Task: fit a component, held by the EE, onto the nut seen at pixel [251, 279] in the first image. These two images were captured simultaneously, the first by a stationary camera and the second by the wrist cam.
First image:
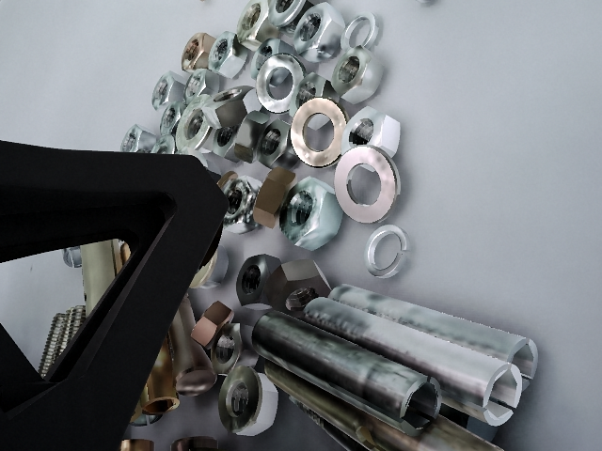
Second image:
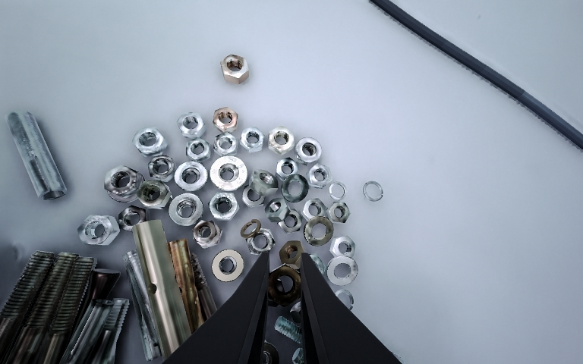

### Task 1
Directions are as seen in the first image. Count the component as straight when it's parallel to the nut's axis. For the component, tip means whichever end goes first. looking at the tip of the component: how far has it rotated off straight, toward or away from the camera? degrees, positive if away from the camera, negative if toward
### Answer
-6°
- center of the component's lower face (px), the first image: [208, 233]
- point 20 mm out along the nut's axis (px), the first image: [182, 259]
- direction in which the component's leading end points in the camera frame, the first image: [0.81, 0.22, 0.54]
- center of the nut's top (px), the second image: [272, 292]
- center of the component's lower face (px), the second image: [284, 282]
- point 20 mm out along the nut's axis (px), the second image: [276, 300]
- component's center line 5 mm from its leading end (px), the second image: [284, 284]
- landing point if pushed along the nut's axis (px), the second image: [280, 278]
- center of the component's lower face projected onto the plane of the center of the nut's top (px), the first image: [260, 250]
